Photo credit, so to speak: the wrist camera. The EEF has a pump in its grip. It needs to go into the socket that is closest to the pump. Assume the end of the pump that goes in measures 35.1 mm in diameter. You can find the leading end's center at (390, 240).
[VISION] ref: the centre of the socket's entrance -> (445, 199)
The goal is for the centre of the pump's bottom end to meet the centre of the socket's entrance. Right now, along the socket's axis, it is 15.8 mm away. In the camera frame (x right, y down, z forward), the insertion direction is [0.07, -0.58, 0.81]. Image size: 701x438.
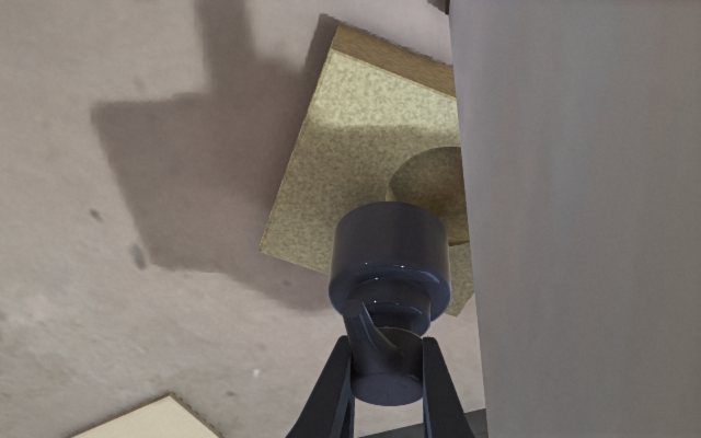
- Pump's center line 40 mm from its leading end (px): (387, 357)
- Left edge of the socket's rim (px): (385, 202)
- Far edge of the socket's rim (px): (446, 246)
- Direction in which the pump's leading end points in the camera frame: [0.07, -0.74, 0.67]
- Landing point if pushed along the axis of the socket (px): (391, 211)

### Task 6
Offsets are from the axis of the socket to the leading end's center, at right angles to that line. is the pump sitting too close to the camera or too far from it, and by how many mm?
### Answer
too far from the camera, 3.6 mm

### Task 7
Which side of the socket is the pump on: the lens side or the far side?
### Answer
the far side

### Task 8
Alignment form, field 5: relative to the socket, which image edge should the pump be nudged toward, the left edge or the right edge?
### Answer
Right edge

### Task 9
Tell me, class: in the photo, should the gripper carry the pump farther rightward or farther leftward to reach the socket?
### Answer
It should carry it farther rightward.

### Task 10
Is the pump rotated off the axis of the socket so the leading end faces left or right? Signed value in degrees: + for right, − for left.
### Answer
1

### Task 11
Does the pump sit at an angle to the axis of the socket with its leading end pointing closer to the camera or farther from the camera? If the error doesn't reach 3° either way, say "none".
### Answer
Closer
